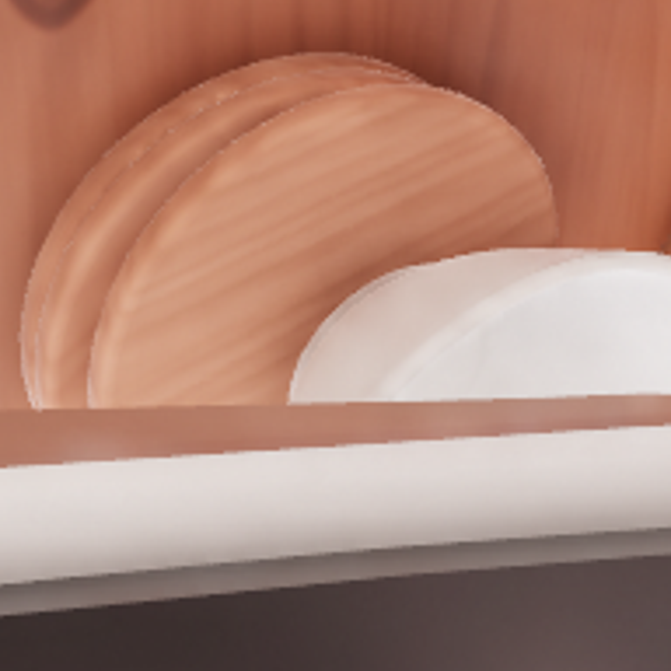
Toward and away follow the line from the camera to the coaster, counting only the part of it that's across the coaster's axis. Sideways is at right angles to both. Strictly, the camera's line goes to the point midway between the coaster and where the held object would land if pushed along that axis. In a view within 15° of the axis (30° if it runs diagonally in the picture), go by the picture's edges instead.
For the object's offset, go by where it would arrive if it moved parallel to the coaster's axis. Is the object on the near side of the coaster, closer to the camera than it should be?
No
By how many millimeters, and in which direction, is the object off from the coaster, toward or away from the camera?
7.3 mm away from the camera
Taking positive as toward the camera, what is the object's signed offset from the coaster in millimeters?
-7.3 mm
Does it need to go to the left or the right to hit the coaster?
left
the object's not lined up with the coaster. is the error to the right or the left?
to the right
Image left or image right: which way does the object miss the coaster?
Image right
